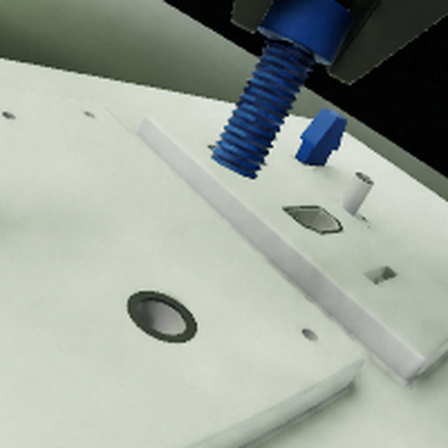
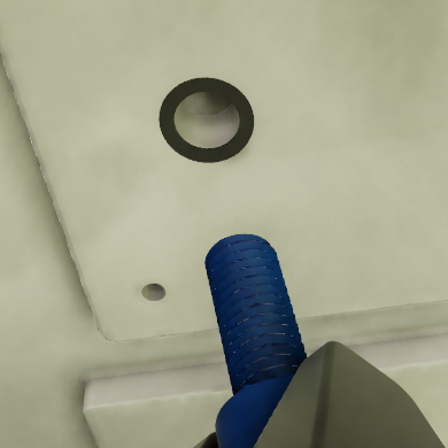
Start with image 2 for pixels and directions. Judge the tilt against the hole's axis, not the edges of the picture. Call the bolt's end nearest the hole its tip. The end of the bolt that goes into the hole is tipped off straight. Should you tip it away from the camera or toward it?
away
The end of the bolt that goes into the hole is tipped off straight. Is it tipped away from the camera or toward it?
toward
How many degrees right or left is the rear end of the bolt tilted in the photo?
7.0° right.
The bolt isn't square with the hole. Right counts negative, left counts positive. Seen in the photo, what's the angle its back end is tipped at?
-7.0°
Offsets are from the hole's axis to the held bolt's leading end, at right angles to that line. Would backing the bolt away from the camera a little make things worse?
Yes
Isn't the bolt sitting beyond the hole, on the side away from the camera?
Yes
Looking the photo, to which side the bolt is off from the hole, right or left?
Right
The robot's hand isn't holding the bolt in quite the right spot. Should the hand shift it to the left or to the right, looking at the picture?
It should shift it to the left.
